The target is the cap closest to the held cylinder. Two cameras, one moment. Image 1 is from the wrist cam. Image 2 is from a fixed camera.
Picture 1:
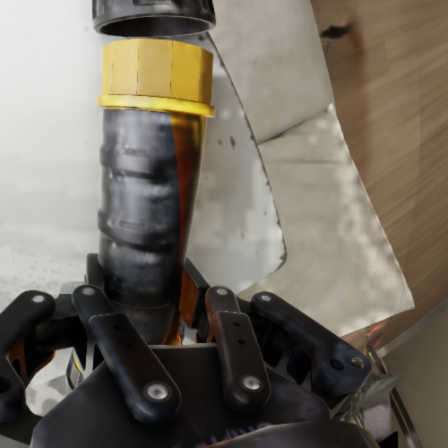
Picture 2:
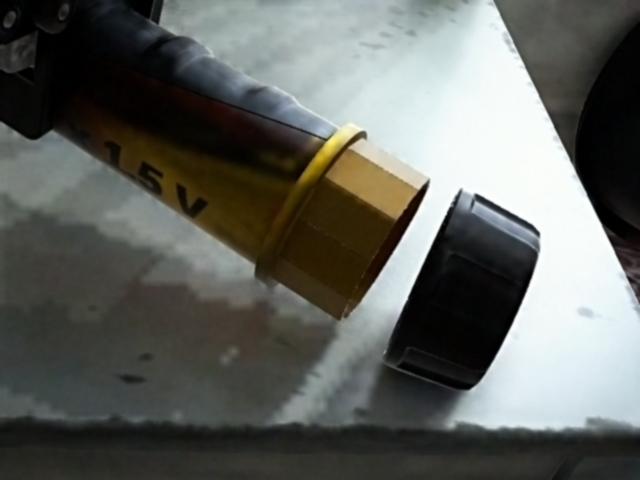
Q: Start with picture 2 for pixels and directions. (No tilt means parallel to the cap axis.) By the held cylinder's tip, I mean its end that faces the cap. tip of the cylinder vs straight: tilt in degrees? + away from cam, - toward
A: -3.4°
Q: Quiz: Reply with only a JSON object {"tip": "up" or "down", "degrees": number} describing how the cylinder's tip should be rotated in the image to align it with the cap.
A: {"tip": "up", "degrees": 7.4}
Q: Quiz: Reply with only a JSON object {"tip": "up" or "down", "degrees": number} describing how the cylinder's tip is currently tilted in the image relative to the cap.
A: {"tip": "down", "degrees": 7.4}
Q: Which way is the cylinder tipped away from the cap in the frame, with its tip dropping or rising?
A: dropping
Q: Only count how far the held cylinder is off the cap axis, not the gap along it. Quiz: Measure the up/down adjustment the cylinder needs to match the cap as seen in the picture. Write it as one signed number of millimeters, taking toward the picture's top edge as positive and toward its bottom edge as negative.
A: -2 mm
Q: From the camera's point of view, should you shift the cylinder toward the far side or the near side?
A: The far side
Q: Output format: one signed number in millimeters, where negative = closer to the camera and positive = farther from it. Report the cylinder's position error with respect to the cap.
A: -2
